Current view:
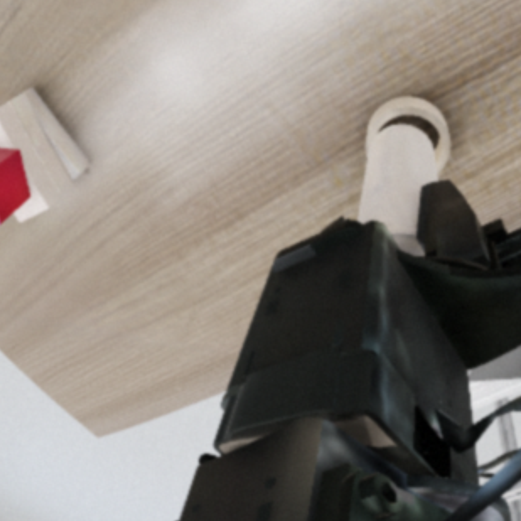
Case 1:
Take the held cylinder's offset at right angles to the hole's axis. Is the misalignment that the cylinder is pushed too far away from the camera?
No
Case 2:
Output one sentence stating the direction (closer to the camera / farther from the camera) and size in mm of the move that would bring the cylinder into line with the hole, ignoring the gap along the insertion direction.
Move it 2.5 mm farther from the camera.
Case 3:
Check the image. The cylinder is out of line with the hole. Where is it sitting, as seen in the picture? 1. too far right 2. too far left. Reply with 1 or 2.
2
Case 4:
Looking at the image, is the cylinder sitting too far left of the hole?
Yes
